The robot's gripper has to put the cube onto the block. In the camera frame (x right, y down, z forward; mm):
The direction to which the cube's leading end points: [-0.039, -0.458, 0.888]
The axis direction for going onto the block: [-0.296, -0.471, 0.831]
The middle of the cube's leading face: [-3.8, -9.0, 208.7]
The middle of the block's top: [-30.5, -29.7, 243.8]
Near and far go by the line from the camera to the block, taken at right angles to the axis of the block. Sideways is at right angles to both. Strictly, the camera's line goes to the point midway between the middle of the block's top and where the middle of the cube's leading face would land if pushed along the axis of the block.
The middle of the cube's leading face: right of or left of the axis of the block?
Right

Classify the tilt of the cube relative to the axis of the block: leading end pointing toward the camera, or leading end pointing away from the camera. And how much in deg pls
9° away

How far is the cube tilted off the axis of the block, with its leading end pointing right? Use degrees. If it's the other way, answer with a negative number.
13

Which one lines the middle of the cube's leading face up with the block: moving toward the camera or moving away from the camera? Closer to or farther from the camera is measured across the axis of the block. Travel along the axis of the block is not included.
Toward
